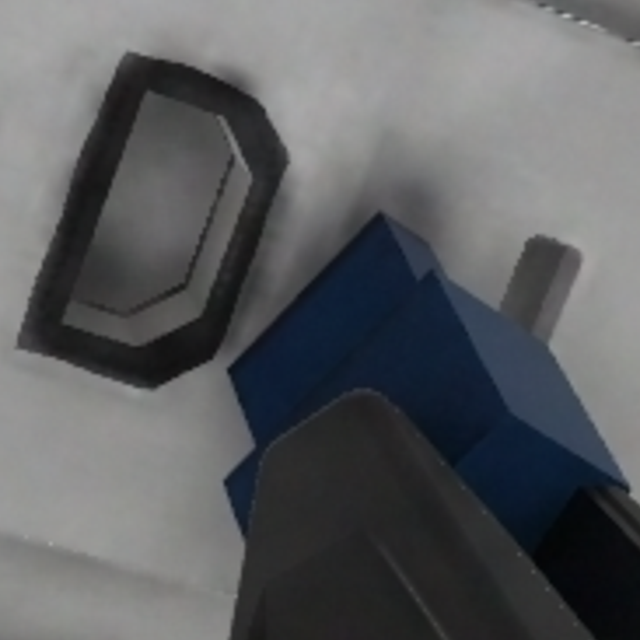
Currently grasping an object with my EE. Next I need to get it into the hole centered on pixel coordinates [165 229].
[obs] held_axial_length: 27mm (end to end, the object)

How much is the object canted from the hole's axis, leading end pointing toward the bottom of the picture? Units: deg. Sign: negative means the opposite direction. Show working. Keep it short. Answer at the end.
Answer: Leading end at (340, 315)
10 mm back along its center line: (379, 400)
If it were straight, that would be at (370, 354)
The difference has a component of 49.4 px toward the bottom of the picture
At about 13.99 px/mm, that's 49.4 / 13.99 = 3.5 mm
Its tail end leans asin(3.5 / 10) = 20° that way, so its leading end points toward the top of the picture
Answer: -20

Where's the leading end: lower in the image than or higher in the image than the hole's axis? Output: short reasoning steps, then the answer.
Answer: Leading end at (340, 315), hole at (165, 229)
Gap along the axis ≈ 3.8 mm
Pushed straight in, it lands at (329, 301)
Its miss has a component of 81.2 px toward the bottom of the picture
Scale that way ≈ 13.3 px/mm
Offset = 81.2 / 13.3 = 6.1 mm
Answer: Lower

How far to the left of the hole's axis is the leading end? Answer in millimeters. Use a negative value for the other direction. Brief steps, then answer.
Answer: Leading end at (340, 315), hole at (165, 229)
Gap along the axis ≈ 3.8 mm
Pushed straight in, it lands at (329, 301)
Its miss has a component of 162.9 px right
Scale that way ≈ 13.58 px/mm
Offset = 162.9 / 13.58 = 12.0 mm
Answer: -12.0
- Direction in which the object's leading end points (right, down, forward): [-0.28, -0.60, 0.75]
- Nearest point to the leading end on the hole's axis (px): (172, 241)
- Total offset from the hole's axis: 13.5 mm
